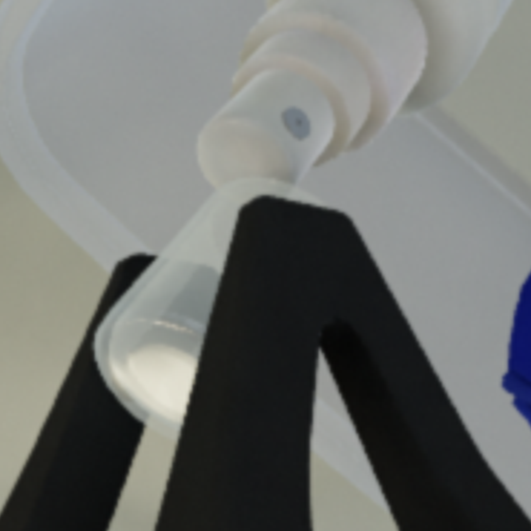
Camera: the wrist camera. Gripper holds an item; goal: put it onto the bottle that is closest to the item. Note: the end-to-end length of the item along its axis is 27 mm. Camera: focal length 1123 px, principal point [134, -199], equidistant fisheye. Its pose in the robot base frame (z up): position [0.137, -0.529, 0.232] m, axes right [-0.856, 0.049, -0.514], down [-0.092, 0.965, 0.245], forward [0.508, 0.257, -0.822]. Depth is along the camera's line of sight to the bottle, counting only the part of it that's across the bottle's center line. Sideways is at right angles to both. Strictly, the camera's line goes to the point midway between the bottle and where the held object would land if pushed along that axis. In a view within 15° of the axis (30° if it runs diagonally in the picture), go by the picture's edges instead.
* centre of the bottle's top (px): [242, 165]
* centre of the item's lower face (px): [282, 245]
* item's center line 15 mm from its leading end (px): [224, 321]
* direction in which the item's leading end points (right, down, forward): [0.53, -0.30, 0.79]
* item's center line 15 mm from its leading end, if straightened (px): [227, 316]
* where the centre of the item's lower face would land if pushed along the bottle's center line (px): [290, 234]

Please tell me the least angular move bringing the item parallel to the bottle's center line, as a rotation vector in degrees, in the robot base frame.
[4, -1, 0]

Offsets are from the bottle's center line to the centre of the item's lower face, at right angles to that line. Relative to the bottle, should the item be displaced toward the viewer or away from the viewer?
Toward the viewer

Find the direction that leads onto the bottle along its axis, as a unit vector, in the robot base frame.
[0.00, 0.00, -1.00]

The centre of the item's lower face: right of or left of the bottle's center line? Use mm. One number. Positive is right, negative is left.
10

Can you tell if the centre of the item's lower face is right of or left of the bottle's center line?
right

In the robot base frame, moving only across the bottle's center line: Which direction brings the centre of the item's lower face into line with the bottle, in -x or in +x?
+x

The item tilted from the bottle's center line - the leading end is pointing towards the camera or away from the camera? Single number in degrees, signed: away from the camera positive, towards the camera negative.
-3.6
